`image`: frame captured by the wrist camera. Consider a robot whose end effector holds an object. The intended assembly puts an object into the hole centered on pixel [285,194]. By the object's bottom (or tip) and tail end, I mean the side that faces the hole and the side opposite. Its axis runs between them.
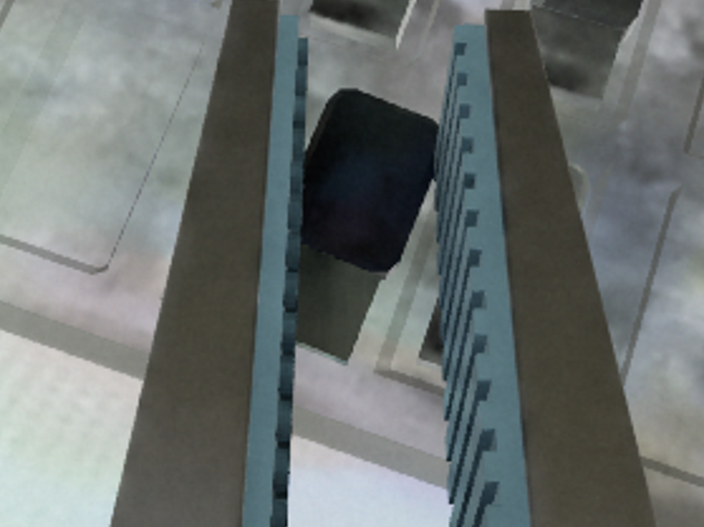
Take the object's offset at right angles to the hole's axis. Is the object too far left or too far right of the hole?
right
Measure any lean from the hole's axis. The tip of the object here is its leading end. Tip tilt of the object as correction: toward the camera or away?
As correction, the tip should be tilted 4.8° toward the camera.
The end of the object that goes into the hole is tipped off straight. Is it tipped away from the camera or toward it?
away
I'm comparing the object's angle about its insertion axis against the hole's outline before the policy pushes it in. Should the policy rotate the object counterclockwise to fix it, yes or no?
Yes.
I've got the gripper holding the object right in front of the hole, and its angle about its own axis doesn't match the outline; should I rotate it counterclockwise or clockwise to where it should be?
Rotate it 2.5° counterclockwise.
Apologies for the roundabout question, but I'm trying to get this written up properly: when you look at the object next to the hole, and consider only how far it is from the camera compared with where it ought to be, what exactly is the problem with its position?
It's too close to the camera
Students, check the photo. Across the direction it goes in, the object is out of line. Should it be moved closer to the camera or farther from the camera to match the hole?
Farther
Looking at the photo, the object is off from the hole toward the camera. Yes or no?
Yes
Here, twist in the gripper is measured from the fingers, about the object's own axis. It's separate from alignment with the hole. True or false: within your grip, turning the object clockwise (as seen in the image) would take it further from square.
True
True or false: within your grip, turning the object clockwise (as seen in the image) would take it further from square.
True
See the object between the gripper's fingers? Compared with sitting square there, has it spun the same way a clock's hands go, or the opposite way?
It has spun the same way as a clock's hands, by 20.2°.
